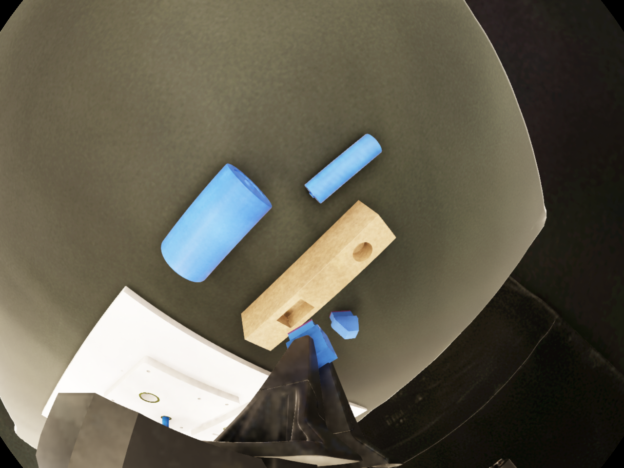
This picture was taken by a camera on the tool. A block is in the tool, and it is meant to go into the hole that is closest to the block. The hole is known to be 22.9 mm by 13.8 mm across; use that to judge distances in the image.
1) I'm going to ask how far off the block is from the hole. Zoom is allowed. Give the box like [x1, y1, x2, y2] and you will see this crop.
[260, 270, 360, 370]
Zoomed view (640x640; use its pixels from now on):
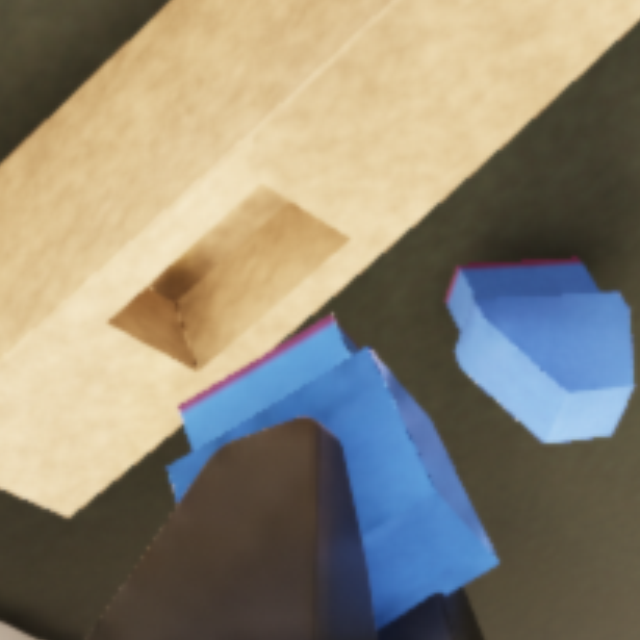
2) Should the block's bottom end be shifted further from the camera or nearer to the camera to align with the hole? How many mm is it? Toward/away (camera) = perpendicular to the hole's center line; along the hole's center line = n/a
further, 2.0 mm
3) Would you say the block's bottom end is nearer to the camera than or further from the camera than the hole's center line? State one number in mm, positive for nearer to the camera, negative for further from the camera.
2.0
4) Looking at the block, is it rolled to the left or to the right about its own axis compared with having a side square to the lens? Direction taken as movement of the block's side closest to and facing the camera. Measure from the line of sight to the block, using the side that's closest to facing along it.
left
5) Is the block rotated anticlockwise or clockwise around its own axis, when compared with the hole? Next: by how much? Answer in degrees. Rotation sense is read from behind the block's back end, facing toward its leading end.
clockwise, 14°
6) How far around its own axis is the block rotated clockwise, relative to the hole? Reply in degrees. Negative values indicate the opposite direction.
14
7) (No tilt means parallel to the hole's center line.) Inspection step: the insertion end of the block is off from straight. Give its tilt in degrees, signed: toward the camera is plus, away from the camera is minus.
-5°
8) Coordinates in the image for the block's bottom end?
[275, 384]
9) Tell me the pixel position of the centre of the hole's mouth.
[228, 281]
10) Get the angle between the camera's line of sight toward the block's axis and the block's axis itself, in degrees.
45°
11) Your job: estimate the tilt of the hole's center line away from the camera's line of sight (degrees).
46°
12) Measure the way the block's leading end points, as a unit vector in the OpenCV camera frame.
[-0.28, -0.36, 0.89]
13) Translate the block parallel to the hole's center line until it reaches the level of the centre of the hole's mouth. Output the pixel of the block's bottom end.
[230, 266]
